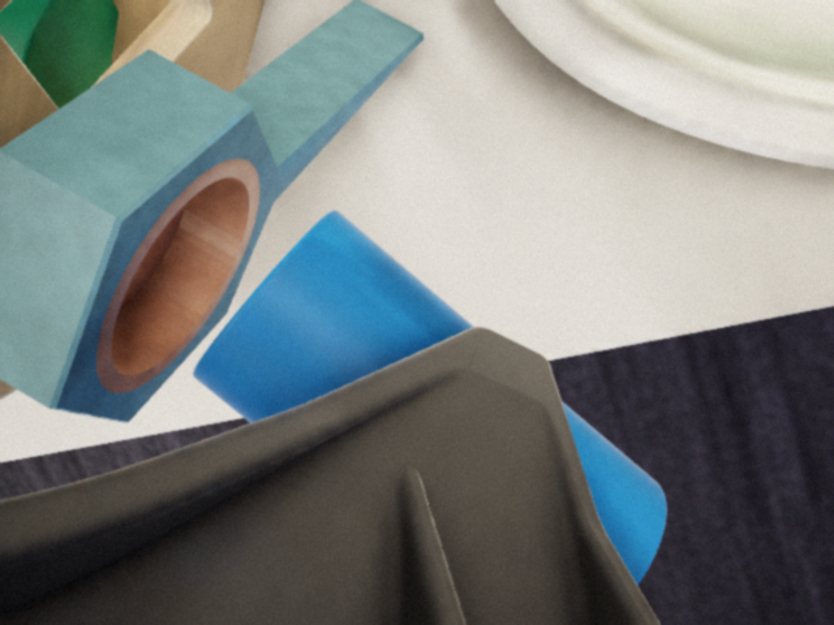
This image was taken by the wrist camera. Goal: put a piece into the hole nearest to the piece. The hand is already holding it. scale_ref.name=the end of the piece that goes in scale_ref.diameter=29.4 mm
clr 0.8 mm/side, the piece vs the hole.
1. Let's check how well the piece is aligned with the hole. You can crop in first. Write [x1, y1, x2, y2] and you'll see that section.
[50, 70, 520, 540]
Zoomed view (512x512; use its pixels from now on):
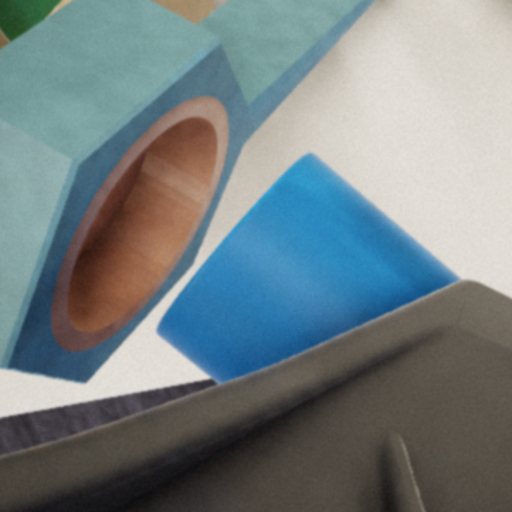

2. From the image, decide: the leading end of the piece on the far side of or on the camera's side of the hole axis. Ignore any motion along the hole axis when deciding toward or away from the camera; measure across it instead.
camera's side

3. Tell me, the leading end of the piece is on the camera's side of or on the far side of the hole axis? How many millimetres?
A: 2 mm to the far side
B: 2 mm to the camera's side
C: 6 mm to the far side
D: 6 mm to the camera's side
B

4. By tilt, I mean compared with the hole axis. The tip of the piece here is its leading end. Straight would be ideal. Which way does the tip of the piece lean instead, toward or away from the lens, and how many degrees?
Toward the lens, 12°

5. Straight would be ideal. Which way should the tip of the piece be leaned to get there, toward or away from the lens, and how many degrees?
Away from the lens, 12°

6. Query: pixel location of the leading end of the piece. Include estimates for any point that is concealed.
(233, 240)

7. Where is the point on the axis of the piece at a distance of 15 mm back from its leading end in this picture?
(326, 317)

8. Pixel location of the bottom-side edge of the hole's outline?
(84, 332)

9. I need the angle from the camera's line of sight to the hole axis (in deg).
70°

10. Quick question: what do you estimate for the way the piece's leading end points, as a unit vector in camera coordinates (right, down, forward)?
[-0.76, -0.64, -0.09]

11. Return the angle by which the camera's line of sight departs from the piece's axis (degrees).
86°

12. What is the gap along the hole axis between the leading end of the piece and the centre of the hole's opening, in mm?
11 mm

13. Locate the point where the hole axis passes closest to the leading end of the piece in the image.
(222, 268)

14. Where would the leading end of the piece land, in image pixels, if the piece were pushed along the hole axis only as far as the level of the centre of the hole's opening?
(158, 197)

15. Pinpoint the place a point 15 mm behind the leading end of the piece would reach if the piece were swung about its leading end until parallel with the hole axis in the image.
(337, 299)
